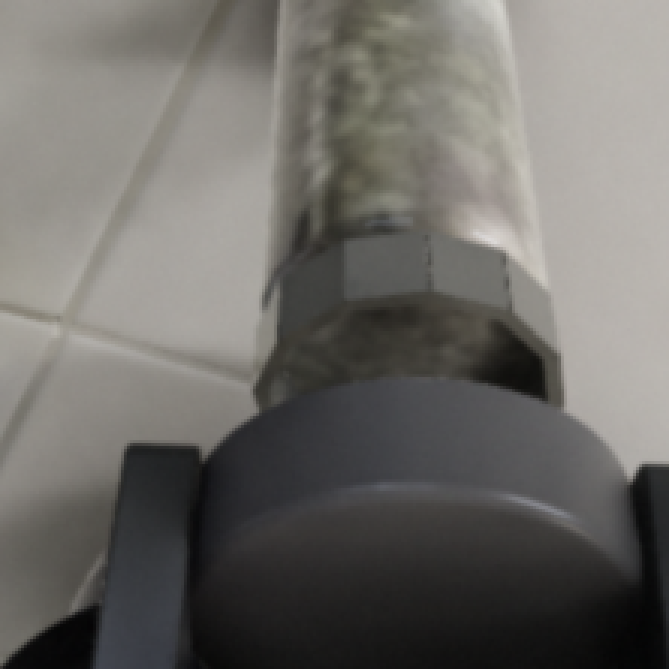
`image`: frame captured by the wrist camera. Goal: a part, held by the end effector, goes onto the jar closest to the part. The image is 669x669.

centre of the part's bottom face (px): (410, 516)
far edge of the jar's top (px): (413, 489)
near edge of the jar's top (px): (405, 293)
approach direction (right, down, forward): [-0.02, -0.72, 0.69]
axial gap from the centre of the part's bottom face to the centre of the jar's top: 27.8 mm
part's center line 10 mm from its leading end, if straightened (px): (413, 604)
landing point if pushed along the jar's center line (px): (401, 315)
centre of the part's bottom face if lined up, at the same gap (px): (418, 596)
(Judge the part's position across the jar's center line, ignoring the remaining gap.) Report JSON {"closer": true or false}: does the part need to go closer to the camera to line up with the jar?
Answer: {"closer": false}
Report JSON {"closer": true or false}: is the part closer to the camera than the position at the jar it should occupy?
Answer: {"closer": true}
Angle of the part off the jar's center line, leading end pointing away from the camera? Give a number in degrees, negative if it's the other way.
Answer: 1
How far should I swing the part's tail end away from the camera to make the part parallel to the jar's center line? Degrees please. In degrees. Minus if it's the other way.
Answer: 1
